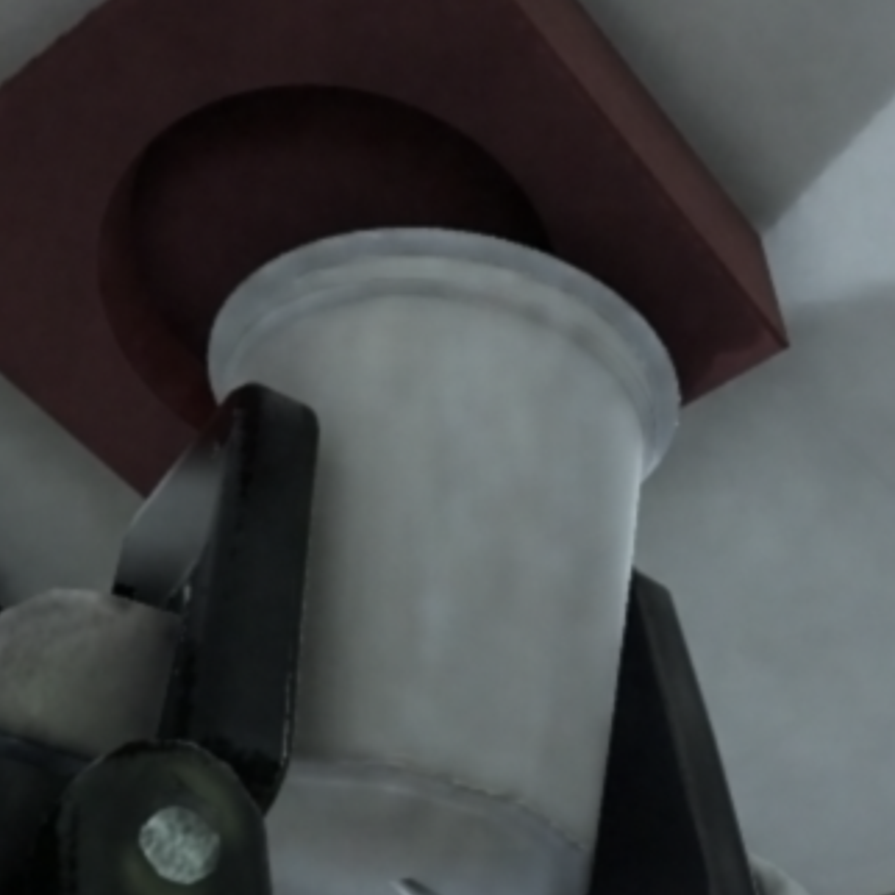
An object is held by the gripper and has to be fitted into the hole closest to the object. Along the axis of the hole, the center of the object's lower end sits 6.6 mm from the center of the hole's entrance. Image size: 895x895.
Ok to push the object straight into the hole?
Not yet. Swing the object's tail end 14° closer to the camera, pivoting on its leading end. Shift the object 14.8 mm left and 3.4 mm closer to the camera. Then slide it straight in.
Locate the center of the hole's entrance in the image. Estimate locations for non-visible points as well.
(329, 297)
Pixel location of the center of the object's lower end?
(445, 388)
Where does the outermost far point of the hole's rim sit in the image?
(289, 469)
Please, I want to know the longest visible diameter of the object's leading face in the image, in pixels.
471 px
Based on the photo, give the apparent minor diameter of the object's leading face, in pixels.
296 px
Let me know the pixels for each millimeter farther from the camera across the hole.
7.5
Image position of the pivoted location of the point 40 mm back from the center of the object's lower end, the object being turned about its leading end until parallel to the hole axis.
(388, 713)
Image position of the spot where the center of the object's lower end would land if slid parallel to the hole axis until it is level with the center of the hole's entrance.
(451, 352)
